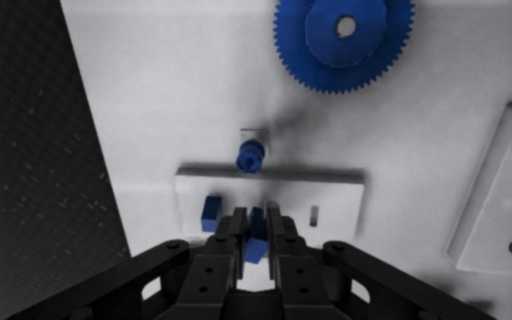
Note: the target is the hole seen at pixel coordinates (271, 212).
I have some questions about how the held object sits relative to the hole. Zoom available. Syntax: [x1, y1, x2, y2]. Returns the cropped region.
[220, 180, 320, 280]
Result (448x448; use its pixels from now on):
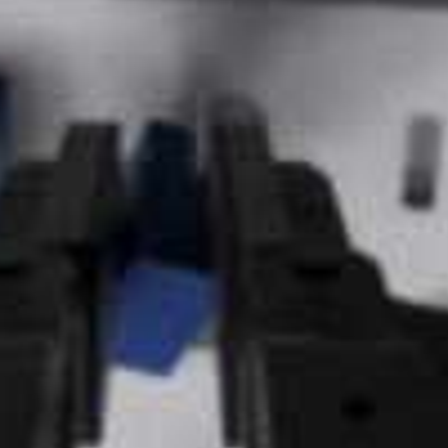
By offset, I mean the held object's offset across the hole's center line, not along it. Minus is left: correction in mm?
10.5 mm
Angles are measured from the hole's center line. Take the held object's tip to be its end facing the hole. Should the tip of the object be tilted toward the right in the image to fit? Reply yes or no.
yes
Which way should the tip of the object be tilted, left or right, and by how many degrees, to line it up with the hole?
Right, 6 degrees
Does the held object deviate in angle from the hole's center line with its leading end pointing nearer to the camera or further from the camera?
nearer
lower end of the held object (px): (155, 164)
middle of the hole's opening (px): (232, 146)
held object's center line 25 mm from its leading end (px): (152, 315)
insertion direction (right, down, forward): [0.11, -0.45, 0.89]
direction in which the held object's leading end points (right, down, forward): [0.01, -0.58, 0.81]
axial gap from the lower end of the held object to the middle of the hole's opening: 6.4 mm
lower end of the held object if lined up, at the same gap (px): (230, 174)
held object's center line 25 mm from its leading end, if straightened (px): (132, 292)
